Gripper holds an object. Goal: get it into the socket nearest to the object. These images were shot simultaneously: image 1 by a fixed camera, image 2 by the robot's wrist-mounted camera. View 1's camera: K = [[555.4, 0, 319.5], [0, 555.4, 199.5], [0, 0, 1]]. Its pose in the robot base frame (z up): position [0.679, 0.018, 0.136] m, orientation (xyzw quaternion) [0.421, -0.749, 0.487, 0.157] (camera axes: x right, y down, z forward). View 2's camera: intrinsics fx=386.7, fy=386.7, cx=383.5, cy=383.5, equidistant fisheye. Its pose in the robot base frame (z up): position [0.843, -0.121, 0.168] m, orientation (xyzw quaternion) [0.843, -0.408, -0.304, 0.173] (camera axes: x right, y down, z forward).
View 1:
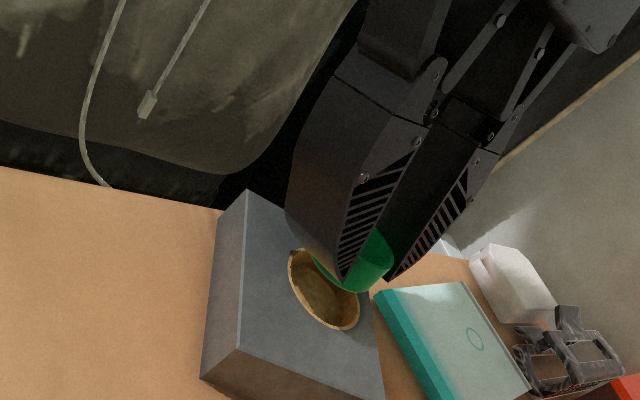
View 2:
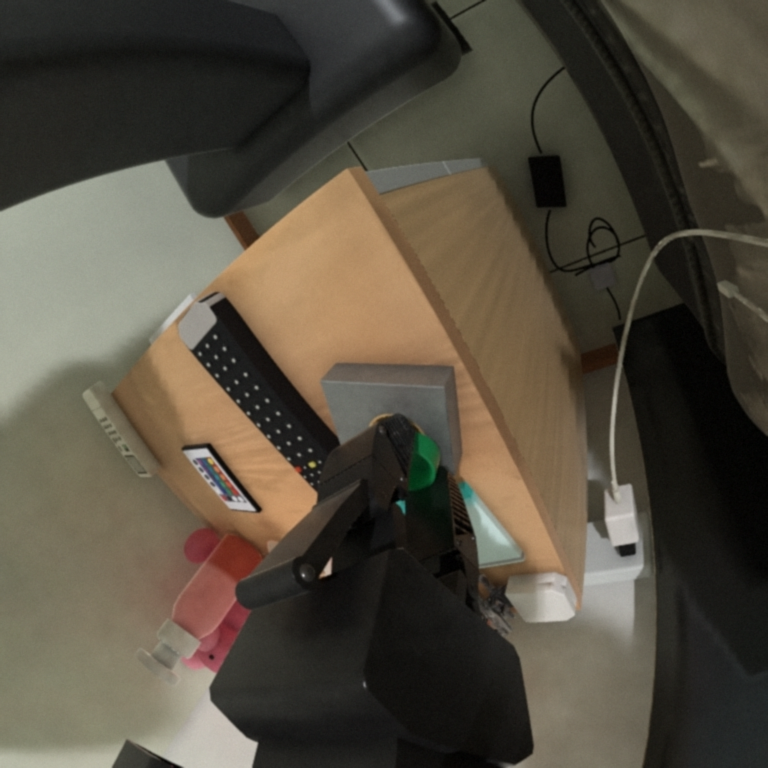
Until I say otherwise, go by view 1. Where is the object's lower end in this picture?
(337, 263)
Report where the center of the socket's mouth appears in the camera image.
(325, 287)
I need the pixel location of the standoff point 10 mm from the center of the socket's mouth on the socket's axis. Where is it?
(342, 272)
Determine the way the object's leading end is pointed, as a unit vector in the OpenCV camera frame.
[-0.60, 0.68, 0.42]
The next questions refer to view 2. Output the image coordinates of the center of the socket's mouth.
(397, 439)
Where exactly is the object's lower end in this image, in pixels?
(413, 451)
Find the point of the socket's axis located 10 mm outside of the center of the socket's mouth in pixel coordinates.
(391, 451)
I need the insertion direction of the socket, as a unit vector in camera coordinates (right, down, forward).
[0.37, -0.54, 0.76]
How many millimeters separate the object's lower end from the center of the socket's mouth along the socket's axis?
4.7 mm
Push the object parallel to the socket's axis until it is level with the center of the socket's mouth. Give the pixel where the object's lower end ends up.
(415, 445)
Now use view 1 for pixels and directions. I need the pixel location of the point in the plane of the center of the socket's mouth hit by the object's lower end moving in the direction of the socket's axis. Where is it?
(329, 269)
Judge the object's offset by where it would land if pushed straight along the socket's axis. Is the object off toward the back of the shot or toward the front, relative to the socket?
Toward the back
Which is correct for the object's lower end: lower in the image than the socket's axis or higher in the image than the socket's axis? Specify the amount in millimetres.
Higher, 3.9 mm
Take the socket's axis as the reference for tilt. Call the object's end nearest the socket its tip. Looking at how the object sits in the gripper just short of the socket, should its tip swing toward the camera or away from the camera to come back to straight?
Its tip should swing 3° away from the camera.
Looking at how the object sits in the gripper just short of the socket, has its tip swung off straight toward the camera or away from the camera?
Its tip has swung 3° toward the camera.
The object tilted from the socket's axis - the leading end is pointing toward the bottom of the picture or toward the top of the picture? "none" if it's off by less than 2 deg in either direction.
Down
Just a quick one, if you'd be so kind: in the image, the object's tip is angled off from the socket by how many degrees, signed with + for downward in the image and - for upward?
+6°
